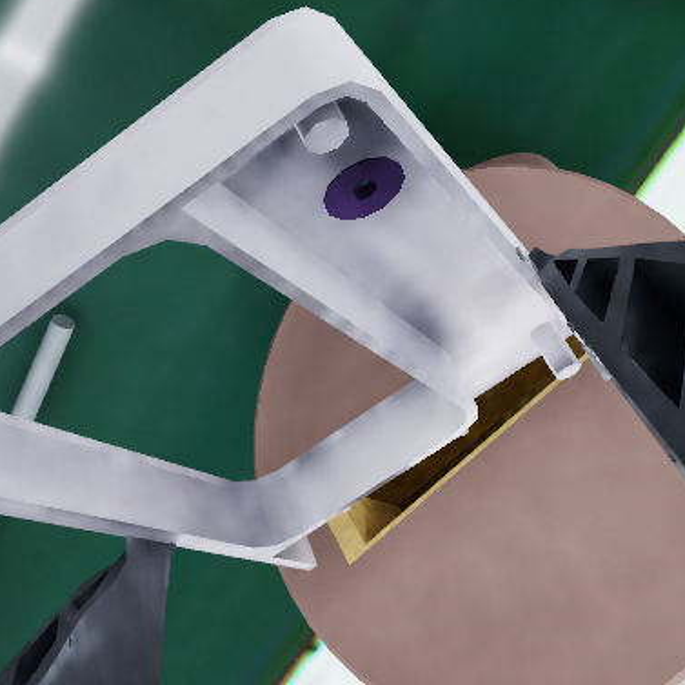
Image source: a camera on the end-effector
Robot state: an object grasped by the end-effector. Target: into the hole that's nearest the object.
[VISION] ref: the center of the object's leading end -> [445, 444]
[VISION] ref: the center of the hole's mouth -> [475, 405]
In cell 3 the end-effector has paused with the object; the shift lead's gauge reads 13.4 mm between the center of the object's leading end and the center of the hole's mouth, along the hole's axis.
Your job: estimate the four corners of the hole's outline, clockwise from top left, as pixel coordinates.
[334, 488], [582, 269], [628, 316], [365, 545]
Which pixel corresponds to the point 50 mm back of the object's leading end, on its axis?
[301, 368]
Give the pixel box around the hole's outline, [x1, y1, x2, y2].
[334, 269, 628, 545]
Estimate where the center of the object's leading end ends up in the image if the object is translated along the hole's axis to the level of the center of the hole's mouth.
[473, 457]
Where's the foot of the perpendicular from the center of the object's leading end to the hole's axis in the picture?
[448, 390]
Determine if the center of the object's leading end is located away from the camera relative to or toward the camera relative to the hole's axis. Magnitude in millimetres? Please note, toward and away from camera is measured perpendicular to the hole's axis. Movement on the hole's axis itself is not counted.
toward, 4 mm
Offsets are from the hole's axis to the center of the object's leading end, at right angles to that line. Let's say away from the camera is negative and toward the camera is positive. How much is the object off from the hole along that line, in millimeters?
+4 mm
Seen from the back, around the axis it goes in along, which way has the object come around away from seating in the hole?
Clockwise
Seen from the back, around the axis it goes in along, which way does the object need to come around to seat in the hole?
Counterclockwise
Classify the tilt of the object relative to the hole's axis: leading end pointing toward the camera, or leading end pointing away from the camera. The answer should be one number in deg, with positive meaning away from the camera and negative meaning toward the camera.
0
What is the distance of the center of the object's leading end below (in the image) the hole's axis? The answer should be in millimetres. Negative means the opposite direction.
8
